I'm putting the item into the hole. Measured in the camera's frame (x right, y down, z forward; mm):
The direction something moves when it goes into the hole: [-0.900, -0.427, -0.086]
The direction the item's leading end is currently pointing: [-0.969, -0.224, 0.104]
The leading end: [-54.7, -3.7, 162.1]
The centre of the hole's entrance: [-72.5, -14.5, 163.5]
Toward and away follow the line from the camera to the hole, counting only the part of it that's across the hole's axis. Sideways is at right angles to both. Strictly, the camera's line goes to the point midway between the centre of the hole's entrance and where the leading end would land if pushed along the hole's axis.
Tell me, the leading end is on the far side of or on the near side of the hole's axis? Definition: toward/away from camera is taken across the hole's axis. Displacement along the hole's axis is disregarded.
near side

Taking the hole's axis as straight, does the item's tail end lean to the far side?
no

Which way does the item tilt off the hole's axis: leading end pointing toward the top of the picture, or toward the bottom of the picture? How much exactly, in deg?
11.0° down

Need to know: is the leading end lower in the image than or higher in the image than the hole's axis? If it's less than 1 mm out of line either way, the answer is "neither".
lower
